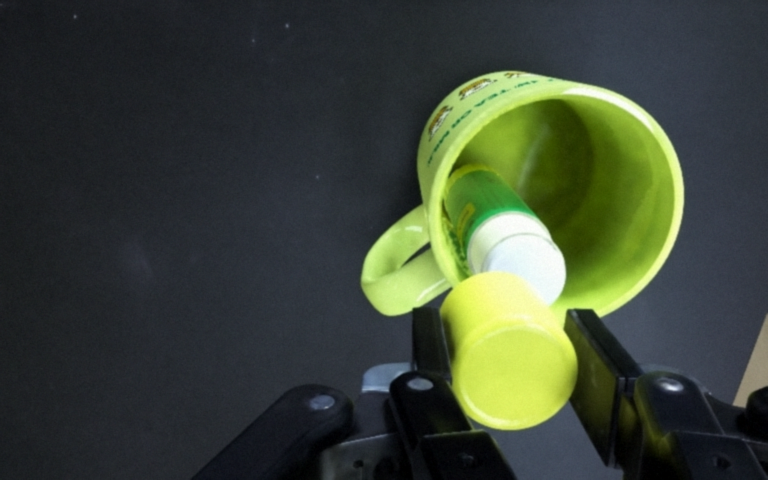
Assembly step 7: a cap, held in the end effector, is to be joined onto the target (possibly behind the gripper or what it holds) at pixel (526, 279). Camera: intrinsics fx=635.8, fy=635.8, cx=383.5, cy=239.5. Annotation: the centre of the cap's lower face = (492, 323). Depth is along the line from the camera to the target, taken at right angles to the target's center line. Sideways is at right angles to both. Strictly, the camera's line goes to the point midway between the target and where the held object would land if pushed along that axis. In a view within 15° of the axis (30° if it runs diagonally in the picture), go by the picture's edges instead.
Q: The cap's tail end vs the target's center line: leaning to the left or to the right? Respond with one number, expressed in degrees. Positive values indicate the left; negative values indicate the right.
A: -1

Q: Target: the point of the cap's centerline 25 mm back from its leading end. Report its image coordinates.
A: (510, 367)

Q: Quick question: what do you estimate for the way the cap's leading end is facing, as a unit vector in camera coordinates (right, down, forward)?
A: [-0.01, -0.29, 0.96]

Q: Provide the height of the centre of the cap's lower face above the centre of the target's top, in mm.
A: 22.8 mm

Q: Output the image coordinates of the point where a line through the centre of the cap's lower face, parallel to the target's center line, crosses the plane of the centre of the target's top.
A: (480, 291)
